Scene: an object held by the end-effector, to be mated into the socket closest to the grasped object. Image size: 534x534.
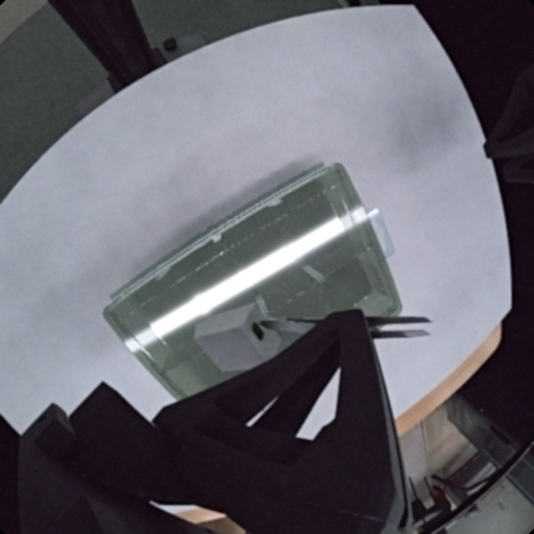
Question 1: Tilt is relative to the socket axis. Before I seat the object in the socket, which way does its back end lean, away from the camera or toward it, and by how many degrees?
Toward the camera, by 17 degrees.
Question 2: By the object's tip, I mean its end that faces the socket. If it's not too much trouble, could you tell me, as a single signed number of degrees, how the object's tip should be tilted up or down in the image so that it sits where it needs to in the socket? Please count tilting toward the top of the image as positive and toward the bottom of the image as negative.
-12°
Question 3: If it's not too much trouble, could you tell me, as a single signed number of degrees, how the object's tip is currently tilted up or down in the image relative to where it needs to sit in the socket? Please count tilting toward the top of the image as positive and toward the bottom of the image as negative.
+12°
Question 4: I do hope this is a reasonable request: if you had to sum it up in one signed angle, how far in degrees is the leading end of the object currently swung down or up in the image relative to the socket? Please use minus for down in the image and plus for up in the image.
+12°
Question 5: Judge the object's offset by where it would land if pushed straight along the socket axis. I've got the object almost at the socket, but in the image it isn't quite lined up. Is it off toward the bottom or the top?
top
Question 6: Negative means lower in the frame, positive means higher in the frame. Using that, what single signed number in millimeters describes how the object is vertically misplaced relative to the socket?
+3.9 mm
